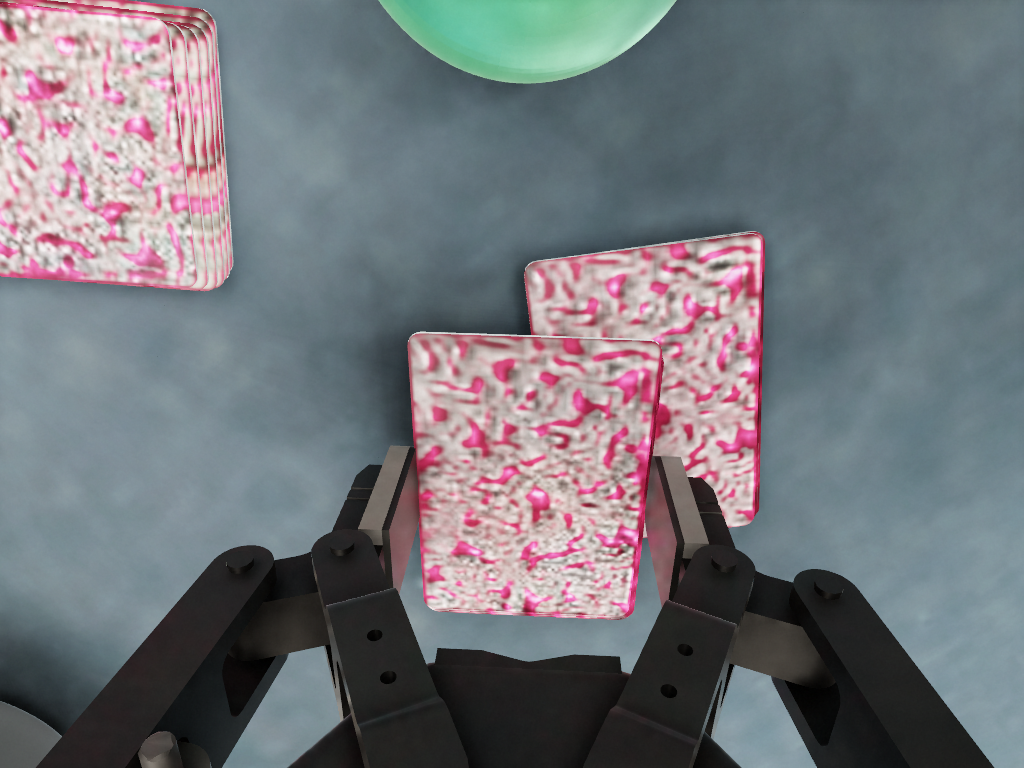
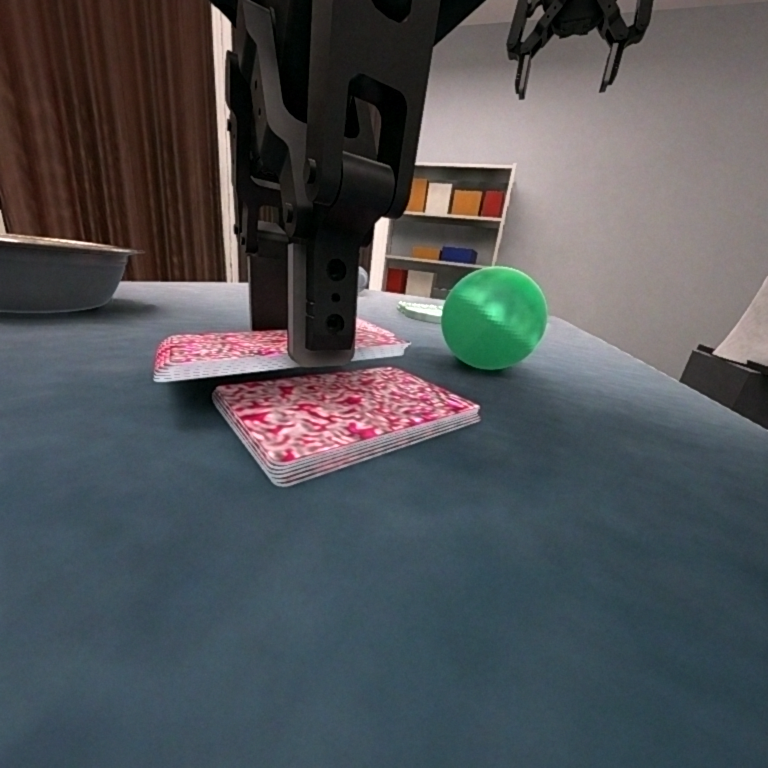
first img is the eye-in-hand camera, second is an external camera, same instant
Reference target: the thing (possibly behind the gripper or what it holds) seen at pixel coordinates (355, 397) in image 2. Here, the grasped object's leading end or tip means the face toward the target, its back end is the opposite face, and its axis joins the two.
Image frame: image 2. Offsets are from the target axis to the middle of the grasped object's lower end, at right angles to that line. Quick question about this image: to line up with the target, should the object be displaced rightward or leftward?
It should be displaced rightward.
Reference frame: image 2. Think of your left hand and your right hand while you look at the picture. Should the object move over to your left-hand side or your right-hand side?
It should move over to the right-hand side.
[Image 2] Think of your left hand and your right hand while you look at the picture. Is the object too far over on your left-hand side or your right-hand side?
It's too far over on the left-hand side.
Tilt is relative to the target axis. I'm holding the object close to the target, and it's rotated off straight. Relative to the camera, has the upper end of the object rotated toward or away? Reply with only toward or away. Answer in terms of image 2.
away
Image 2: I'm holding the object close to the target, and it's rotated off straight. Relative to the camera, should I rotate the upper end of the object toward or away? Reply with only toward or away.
toward
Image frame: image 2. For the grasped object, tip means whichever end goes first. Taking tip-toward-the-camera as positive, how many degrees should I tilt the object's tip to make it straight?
-3 degrees
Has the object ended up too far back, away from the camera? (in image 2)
Yes
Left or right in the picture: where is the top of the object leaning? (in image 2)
Left
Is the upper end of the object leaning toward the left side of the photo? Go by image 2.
Yes
